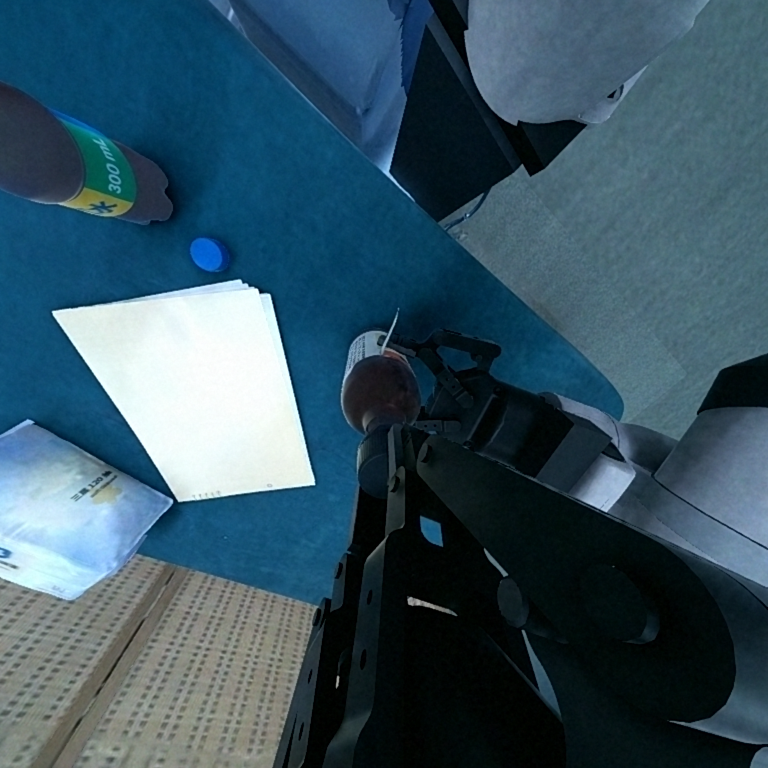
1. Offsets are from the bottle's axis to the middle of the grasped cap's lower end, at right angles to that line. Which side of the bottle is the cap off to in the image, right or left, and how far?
Left, 1.5 mm

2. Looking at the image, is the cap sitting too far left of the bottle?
Yes

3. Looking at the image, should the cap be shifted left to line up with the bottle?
No

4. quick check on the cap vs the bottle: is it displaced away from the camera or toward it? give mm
toward the camera, 7.8 mm

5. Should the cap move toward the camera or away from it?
away

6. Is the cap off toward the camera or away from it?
toward
